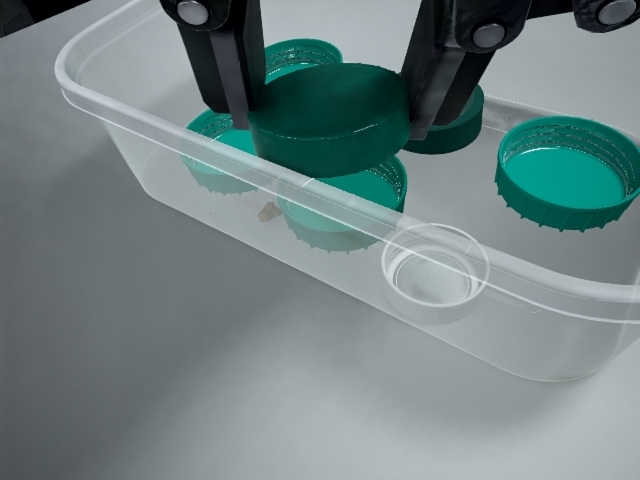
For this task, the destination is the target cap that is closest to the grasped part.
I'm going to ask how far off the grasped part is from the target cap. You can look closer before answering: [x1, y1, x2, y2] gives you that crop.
[240, 30, 560, 350]
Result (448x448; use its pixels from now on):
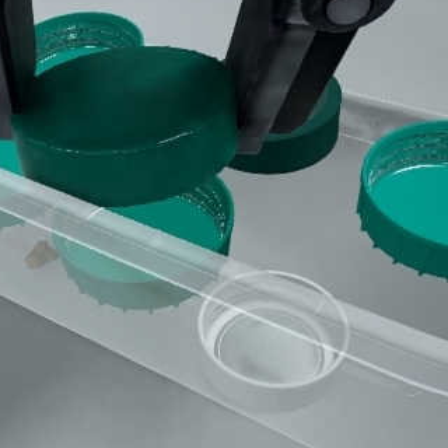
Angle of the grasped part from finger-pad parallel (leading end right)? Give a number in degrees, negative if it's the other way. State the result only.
11
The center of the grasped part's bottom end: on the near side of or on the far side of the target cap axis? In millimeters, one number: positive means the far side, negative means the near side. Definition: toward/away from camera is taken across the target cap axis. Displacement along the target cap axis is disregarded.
-5.7
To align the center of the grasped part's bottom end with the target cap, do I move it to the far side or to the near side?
Far side
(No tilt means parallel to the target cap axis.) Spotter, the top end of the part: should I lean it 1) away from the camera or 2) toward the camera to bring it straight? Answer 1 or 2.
2
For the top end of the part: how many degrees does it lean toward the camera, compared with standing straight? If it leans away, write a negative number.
-8°
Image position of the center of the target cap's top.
[140, 211]
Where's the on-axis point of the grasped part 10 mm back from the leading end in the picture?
[121, 93]
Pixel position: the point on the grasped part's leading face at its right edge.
[239, 128]
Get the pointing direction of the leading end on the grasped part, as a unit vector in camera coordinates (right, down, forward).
[0.13, 0.73, 0.67]
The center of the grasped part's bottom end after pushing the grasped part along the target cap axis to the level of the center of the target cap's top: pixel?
[138, 230]
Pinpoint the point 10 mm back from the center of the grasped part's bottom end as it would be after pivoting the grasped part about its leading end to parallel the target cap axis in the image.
[122, 97]
